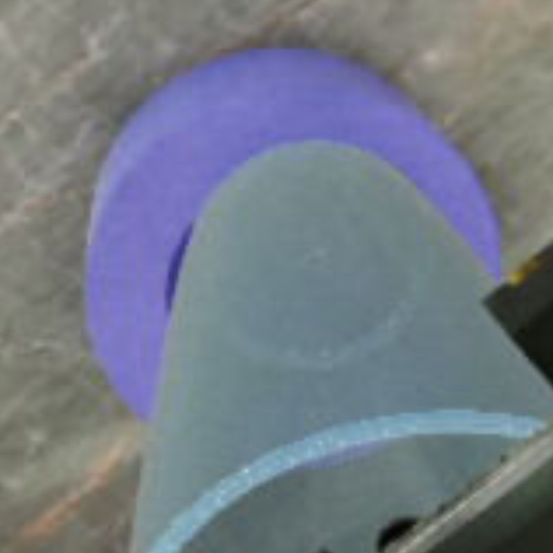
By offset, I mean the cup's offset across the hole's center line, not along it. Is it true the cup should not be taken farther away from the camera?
No
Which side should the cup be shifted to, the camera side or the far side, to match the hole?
The far side, 11 mm.
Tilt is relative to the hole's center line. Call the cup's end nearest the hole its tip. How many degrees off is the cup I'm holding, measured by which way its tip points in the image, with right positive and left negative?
3°
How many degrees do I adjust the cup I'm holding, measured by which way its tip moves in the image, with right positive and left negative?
-3°
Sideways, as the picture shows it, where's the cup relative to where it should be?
Too far right
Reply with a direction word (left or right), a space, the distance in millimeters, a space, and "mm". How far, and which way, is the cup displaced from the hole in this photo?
right 7 mm
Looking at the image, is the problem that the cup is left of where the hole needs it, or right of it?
It's right of it.
